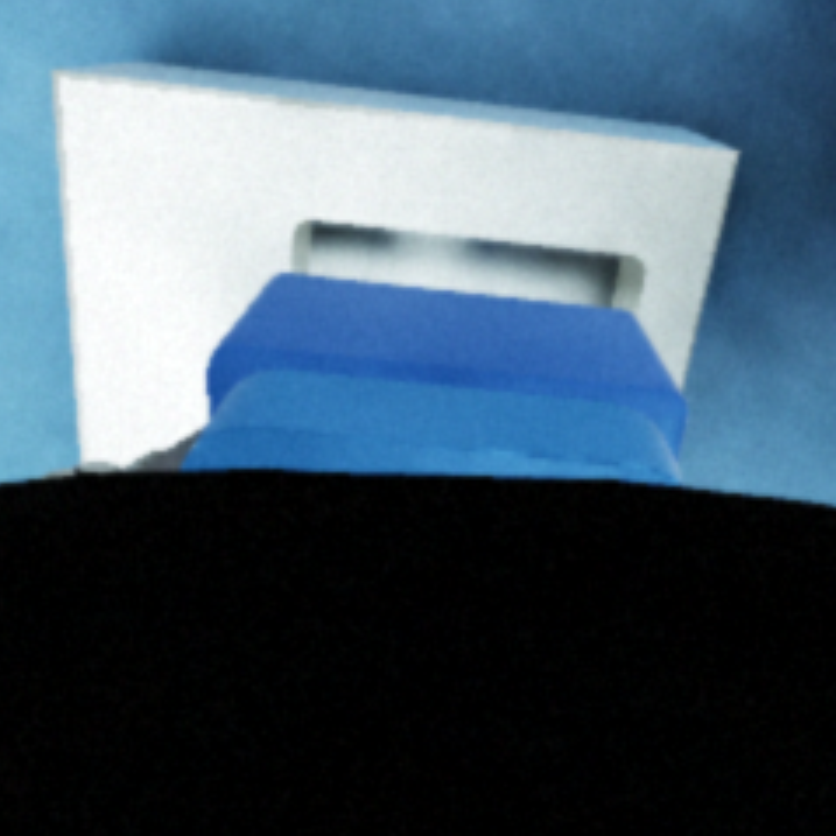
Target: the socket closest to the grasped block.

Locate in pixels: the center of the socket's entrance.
(454, 400)
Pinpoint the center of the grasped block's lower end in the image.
(437, 456)
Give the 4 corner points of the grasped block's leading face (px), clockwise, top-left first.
(266, 269), (642, 310), (580, 612), (260, 582)
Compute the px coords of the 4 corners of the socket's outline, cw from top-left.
(292, 217), (649, 257), (588, 553), (282, 526)
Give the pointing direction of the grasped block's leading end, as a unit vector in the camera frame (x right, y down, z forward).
[0.00, -0.39, 0.92]
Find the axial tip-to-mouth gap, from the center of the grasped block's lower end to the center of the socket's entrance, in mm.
15.0
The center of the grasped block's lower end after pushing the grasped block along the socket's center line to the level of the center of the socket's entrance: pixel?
(439, 421)
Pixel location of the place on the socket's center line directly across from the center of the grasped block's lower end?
(454, 433)
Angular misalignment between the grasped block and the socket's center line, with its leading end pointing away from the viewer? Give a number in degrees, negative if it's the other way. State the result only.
0
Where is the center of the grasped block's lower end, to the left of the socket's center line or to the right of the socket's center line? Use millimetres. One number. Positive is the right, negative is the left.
-3.0
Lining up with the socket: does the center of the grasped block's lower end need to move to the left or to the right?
right
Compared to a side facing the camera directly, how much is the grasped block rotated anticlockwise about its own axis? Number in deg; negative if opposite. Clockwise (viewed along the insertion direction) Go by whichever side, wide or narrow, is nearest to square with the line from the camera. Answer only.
-2
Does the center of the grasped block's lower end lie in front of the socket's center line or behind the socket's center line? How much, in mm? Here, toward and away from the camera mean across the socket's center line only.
4.8 mm behind
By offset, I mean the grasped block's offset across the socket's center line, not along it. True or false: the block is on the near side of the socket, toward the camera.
False
